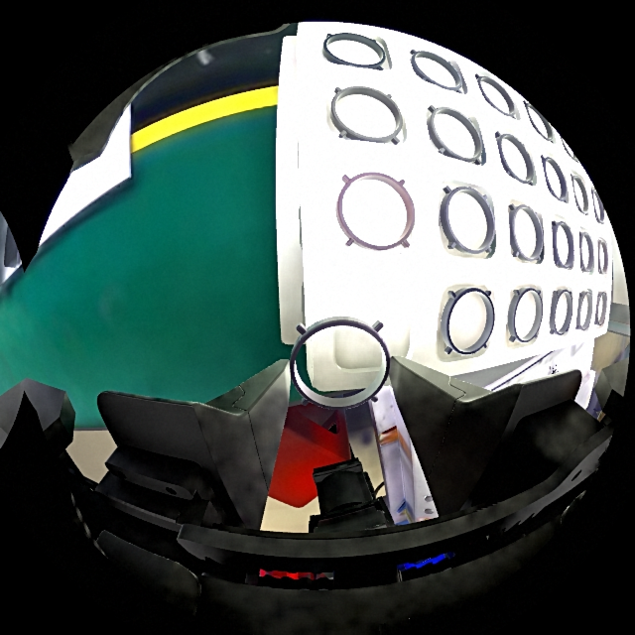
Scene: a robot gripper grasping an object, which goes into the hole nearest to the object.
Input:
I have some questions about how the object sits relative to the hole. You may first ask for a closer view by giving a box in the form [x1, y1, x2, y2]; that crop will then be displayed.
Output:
[160, 200, 470, 510]
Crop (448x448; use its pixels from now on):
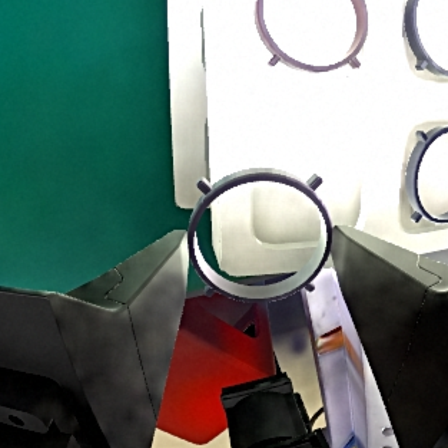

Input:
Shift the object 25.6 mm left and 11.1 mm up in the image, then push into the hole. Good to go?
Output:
Not yet. That move goes the wrong way. Tilt the object's rear end 6° right and 7° up in the image, pivoting on its leading end. Shift the object 25.6 mm right and 11.1 mm up in the image. Then slide it straight in.
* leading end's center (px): (259, 234)
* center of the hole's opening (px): (312, 184)
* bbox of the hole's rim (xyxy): [248, 118, 371, 252]
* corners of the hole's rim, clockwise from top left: (248, 118), (371, 118), (364, 242), (249, 252)
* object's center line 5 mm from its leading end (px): (260, 241)
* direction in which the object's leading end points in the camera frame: [0.00, -0.28, 0.96]
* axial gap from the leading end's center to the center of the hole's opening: 22.0 mm
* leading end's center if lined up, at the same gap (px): (334, 198)
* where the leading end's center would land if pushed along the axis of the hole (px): (248, 214)
